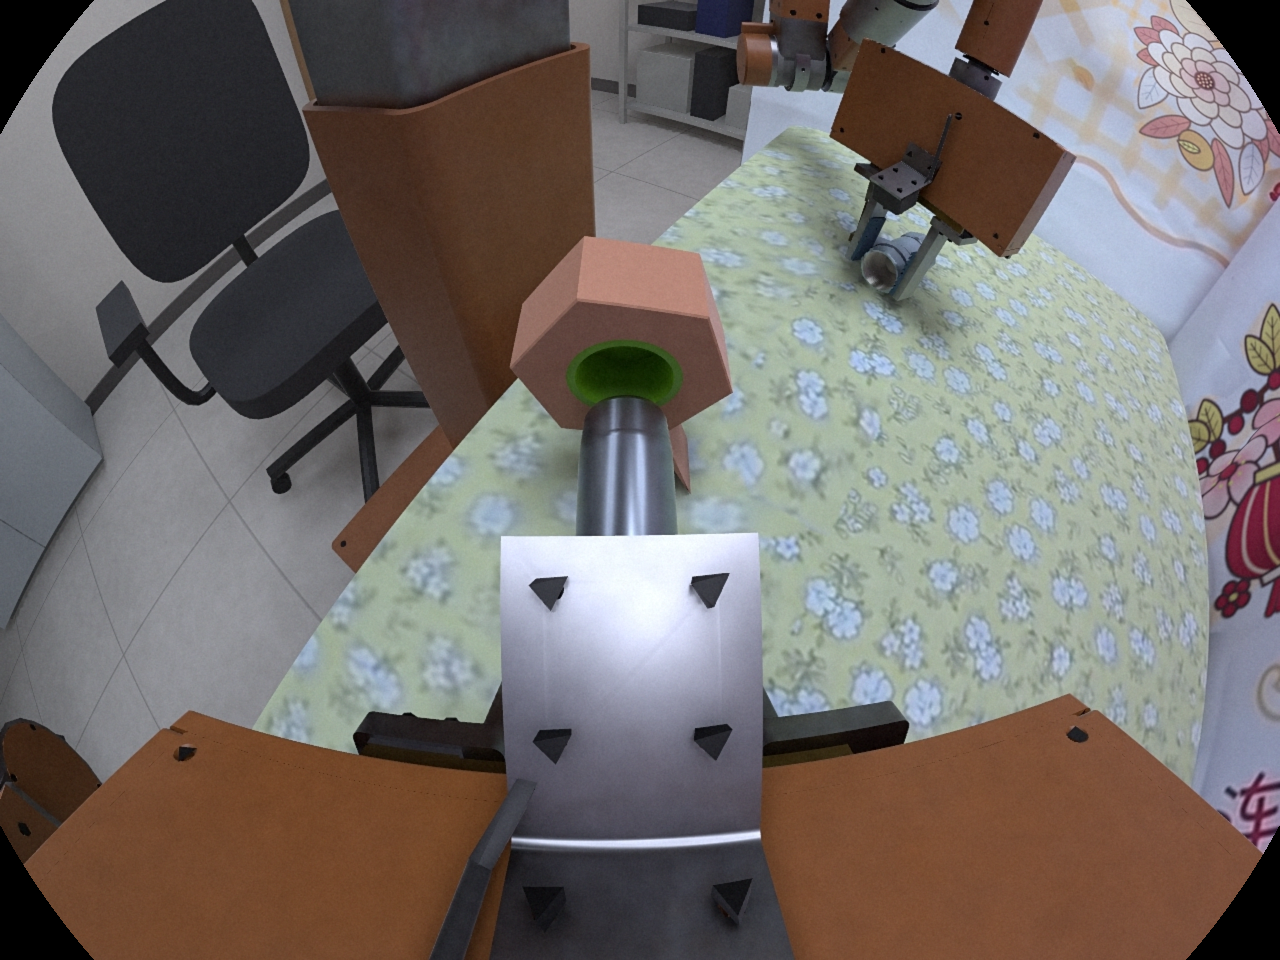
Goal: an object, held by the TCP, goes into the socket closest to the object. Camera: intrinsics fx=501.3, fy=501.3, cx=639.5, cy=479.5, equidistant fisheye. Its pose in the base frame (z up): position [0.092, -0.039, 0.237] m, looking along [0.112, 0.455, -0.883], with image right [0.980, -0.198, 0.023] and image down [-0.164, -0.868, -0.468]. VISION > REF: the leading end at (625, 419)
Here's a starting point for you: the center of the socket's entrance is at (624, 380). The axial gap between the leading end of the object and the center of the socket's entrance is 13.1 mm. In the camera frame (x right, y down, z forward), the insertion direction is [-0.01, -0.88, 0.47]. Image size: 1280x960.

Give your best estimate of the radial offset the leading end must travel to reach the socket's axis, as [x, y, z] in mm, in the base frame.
[-0.4, 0.1, 6.6]

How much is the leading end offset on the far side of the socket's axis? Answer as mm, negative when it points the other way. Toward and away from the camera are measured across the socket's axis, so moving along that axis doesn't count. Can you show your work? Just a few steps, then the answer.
Leading end at (625, 419), socket at (624, 380)
Gap along the axis ≈ 13.1 mm
Pushed straight in, it lands at (625, 391)
Its miss has a component of 11.1 px farther from the camera
Scale that way ≈ 1.68 px/mm
Offset = 11.1 / 1.68 = 6.6 mm
Final answer: 6.6

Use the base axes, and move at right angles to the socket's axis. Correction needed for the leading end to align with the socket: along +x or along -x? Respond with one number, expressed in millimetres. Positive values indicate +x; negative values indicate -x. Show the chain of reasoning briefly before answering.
Move right ≈ -0.5 mm, along [0.98, -0.19, -0.01]
Move farther from the camera ≈ -6.6 mm, along [-0.01, 0.00, -1.00]
x: -0.5 × 0.98 + -6.6 × -0.01 = -0.4 mm
Final answer: -0.4

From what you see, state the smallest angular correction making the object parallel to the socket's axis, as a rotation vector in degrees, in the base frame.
[2, 0, -1]

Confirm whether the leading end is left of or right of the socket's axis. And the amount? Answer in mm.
0.5 mm right

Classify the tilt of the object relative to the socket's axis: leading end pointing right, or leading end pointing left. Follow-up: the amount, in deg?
1 deg left

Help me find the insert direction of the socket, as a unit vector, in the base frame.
[0.19, 0.98, 0.00]

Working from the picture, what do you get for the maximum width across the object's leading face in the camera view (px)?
81

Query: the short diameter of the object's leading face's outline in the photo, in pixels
49

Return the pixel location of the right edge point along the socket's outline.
(674, 380)

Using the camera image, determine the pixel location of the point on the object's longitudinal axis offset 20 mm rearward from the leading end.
(625, 466)

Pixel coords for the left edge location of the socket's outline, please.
(574, 379)

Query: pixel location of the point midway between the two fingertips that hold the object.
(628, 626)

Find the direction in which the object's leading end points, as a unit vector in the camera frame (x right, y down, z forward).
[-0.02, -0.87, 0.50]

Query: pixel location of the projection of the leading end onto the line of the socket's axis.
(624, 408)
